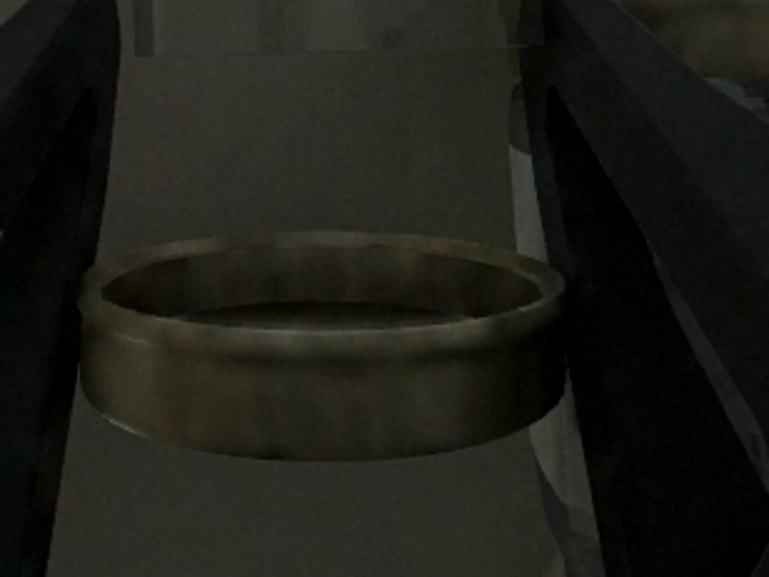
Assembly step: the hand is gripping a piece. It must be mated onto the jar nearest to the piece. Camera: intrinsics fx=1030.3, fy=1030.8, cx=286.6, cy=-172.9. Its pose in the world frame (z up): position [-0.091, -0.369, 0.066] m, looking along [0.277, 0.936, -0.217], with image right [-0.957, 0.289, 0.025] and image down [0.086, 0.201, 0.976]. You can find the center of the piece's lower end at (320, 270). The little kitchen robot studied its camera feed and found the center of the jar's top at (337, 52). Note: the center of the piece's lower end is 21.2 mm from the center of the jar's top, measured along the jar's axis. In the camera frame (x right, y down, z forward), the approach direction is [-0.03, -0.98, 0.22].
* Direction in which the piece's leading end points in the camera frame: [0.00, -0.98, 0.21]
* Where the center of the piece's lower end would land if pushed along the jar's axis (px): (313, 52)
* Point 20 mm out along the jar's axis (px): (344, 260)
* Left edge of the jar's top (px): (136, 57)
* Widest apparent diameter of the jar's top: 408 px
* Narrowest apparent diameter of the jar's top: 4 px
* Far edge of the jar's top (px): (335, 52)
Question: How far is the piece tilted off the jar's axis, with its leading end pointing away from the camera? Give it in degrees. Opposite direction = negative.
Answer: 0
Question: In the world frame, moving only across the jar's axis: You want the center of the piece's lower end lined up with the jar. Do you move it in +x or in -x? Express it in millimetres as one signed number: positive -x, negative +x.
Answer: 3.0
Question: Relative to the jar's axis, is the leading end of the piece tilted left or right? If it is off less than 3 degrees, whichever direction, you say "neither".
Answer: neither
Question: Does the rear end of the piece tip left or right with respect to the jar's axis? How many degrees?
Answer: 1 degree left
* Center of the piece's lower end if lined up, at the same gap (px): (345, 274)
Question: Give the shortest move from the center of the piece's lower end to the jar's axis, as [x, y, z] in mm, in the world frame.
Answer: [-3.0, -1.5, 0.0]
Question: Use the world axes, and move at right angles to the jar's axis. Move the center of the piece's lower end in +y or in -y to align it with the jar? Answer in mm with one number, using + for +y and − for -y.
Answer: -1.5
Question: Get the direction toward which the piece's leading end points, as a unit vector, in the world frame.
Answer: [-0.02, 0.00, -1.00]
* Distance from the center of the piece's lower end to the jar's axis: 3.3 mm
